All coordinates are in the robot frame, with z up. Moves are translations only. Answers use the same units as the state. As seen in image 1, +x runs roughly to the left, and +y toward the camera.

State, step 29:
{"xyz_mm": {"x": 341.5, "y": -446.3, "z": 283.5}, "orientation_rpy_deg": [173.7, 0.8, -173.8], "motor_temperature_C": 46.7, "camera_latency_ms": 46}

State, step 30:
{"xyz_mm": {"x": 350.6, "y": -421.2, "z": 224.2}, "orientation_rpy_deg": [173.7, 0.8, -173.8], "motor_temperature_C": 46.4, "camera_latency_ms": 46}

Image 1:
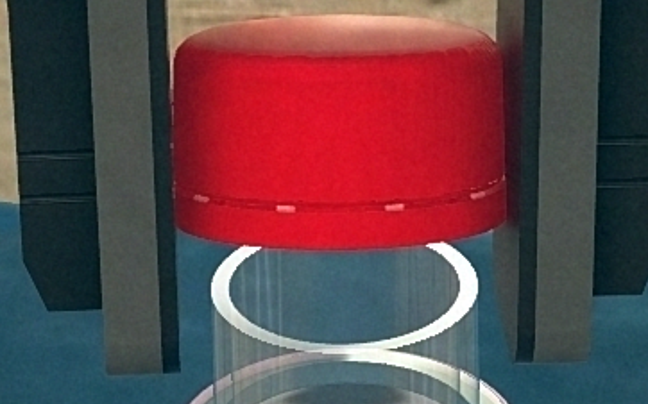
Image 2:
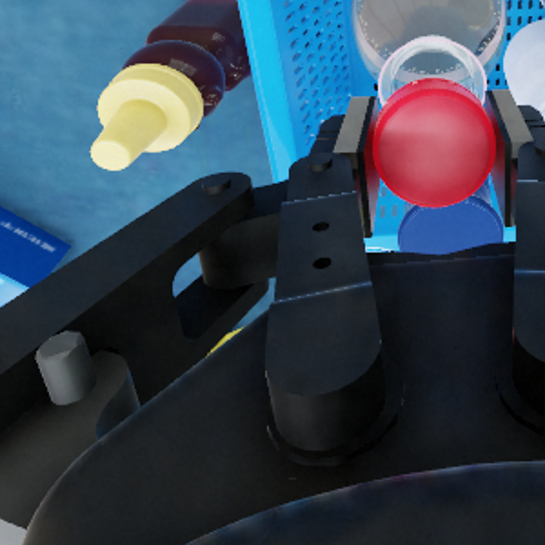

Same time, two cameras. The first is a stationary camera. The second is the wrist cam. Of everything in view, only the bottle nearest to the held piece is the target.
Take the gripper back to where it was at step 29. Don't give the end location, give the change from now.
{"x": -9.1, "y": -25.1, "z": 59.3}

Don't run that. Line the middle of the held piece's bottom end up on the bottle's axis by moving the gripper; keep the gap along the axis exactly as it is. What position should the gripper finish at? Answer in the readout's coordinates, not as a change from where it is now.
{"x": 350.3, "y": -422.5, "z": 224.2}

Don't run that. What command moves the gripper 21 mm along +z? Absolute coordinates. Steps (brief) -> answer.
Now at {"x": 350.6, "y": -421.2, "z": 224.2}
Move by {"x": 0.0, "y": 0.0, "z": 21.0}
x: 350.6 + 0.0 = 350.6
y: -421.2 + 0.0 = -421.2
z: 224.2 + 21.0 = 245.2
So: {"x": 350.6, "y": -421.2, "z": 245.2}
